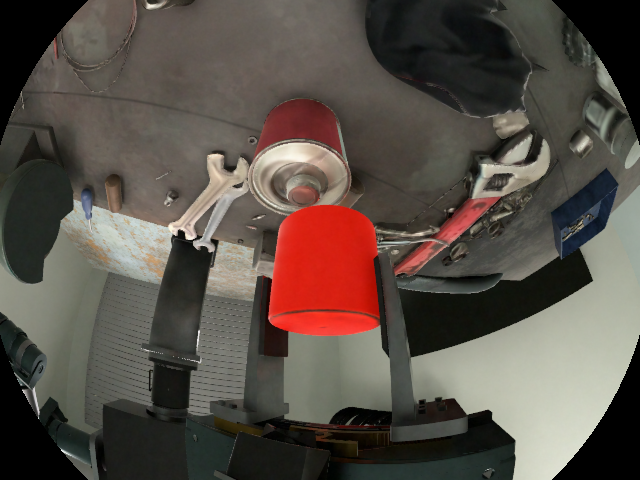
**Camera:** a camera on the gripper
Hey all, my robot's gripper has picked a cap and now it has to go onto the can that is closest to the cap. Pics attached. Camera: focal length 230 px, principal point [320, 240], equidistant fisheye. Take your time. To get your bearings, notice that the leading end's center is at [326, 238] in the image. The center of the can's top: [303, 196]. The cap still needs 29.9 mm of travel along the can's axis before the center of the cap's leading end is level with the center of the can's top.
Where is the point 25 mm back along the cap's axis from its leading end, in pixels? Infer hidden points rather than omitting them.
[326, 277]
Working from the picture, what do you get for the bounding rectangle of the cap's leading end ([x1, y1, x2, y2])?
[278, 204, 375, 261]
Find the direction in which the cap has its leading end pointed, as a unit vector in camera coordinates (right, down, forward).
[0.02, -0.82, 0.57]
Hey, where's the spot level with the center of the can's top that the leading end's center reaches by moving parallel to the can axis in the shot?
[324, 200]
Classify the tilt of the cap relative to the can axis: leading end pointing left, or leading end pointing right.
Right
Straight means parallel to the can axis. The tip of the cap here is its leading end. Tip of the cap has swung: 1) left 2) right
2
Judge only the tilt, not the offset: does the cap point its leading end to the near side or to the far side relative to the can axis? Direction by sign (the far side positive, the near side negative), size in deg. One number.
0
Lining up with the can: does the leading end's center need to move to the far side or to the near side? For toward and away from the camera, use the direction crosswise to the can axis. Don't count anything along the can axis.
Near side
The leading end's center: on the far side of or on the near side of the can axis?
Far side
